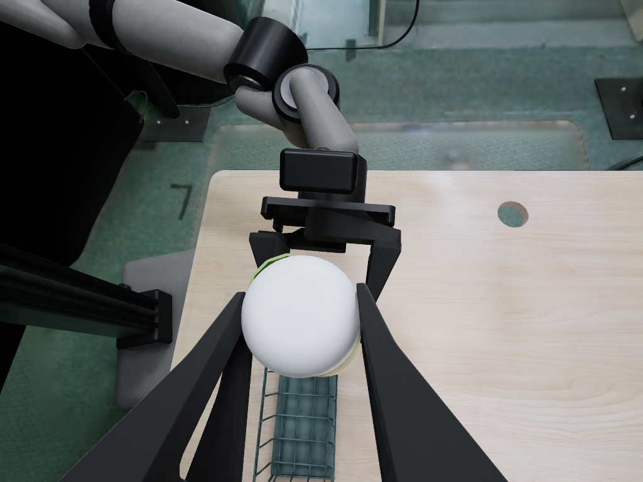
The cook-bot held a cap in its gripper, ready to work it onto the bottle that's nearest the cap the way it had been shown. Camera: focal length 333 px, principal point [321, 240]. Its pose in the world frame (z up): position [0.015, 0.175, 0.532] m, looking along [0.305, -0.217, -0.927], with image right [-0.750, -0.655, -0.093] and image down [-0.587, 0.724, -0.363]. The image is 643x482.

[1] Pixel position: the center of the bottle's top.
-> [287, 292]
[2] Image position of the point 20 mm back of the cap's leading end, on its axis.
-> [300, 313]
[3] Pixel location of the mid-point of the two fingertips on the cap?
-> [302, 296]
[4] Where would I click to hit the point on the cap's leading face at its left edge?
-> [257, 321]
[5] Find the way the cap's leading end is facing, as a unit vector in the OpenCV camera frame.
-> [0.09, 0.35, 0.93]
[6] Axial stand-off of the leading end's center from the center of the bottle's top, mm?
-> 5.1 mm
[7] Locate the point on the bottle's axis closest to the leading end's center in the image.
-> [284, 290]
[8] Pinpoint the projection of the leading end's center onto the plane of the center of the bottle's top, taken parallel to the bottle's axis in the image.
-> [309, 322]
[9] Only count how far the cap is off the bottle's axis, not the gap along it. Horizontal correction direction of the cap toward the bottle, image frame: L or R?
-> L
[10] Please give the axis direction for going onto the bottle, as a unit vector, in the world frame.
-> [0.00, 0.00, -1.00]
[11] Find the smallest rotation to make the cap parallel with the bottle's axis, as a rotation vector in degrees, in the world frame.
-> [1, 0, 0]
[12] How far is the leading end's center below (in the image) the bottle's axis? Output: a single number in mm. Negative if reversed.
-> 12.9
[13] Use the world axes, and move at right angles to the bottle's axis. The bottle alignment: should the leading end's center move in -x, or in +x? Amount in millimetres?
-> 16.3 mm +x
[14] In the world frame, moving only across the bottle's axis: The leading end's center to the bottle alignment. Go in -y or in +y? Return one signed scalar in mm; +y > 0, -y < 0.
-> -2.9
